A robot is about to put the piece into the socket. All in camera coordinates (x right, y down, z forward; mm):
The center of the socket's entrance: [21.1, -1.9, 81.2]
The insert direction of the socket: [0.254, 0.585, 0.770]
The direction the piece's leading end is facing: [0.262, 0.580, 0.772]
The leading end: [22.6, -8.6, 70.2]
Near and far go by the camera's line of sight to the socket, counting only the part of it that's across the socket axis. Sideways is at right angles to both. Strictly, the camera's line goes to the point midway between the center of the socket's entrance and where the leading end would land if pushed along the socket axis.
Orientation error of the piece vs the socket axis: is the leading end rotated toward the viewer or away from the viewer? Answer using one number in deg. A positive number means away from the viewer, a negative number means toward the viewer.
0
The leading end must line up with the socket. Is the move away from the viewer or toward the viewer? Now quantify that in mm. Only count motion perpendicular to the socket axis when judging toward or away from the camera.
1 mm away
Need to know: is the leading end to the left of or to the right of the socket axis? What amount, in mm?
5 mm right
